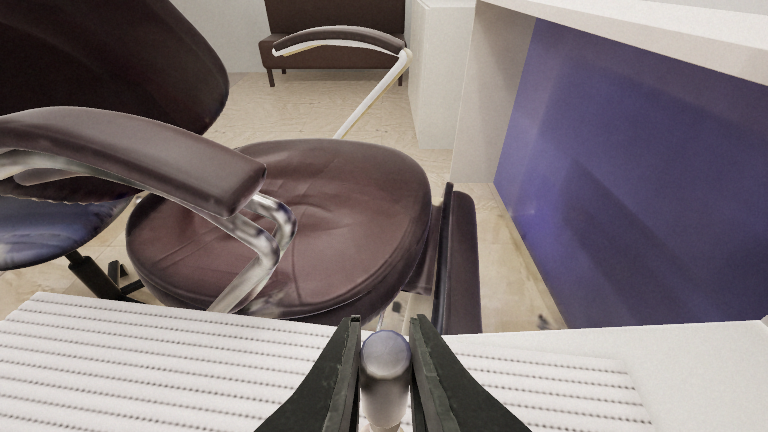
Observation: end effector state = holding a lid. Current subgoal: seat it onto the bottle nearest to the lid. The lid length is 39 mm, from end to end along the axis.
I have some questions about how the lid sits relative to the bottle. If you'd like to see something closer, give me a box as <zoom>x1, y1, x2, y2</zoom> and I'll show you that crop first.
<zoom>320, 302, 450, 432</zoom>
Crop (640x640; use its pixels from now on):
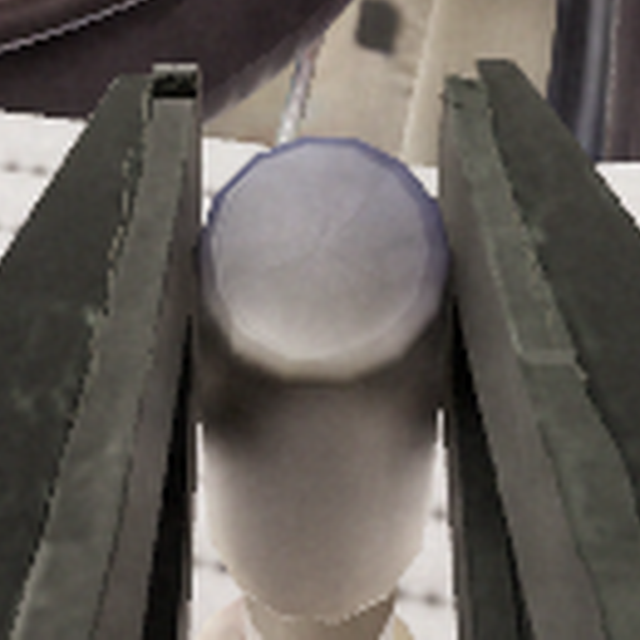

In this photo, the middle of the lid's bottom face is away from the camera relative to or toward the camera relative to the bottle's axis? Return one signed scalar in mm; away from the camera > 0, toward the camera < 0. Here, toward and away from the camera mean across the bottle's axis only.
0.2

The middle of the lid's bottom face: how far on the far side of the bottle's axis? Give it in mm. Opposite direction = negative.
0.2

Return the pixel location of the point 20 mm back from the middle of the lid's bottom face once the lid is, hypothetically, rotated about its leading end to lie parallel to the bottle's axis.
(318, 364)

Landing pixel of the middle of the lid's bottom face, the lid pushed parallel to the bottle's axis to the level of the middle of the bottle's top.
(317, 572)

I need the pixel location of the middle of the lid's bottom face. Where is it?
(317, 497)

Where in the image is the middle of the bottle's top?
(320, 575)

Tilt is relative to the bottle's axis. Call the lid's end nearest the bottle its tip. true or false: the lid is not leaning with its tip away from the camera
false

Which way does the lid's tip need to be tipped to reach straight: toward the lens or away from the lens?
Toward the lens, by 3°.

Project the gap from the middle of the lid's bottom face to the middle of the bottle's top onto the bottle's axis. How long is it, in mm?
14.0 mm
